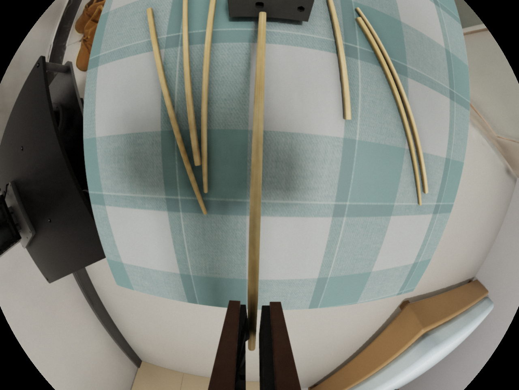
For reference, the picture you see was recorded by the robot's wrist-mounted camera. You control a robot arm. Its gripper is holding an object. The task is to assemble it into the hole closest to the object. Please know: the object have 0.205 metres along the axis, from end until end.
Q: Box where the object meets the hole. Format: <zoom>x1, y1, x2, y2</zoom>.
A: <zoom>200, 0, 300, 100</zoom>
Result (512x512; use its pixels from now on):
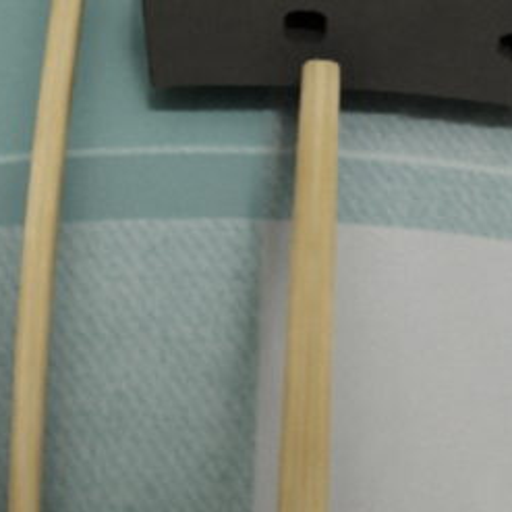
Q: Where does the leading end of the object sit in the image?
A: (320, 72)
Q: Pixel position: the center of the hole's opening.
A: (305, 26)
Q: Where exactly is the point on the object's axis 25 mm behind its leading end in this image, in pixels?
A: (316, 162)
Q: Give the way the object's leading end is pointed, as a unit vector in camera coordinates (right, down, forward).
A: [0.03, -0.99, 0.11]
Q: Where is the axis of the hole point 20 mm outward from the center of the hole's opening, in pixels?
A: (300, 96)
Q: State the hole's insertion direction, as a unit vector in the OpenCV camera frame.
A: [0.03, -1.00, 0.07]
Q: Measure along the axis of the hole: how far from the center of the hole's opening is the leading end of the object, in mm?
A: 5 mm
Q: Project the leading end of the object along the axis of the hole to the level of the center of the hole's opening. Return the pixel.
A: (321, 54)
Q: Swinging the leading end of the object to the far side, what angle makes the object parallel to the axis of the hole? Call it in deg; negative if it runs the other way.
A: -3
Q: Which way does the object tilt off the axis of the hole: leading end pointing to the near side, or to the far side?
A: Far side
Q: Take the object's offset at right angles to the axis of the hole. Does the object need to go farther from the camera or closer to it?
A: Closer to the camera, by 5 mm.
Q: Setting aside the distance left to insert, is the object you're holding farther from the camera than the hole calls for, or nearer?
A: Farther
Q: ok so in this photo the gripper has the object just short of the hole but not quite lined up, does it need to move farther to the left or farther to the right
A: farther to the left
